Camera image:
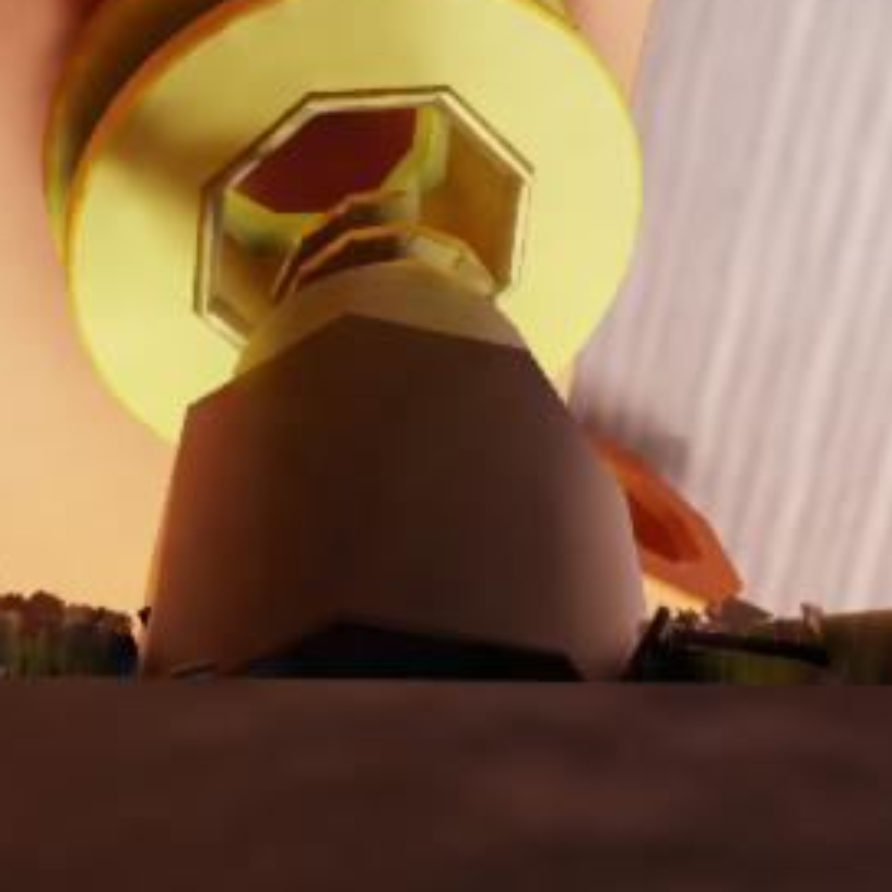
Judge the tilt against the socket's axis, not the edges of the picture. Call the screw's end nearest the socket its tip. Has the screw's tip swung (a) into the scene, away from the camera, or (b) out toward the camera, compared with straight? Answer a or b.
a
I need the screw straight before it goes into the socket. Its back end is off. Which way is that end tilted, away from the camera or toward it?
Toward the camera.
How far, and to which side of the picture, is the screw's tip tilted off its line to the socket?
9.4° to the right
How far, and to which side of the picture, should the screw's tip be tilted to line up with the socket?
9.4° to the left
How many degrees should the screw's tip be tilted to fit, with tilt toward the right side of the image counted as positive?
-9.4°
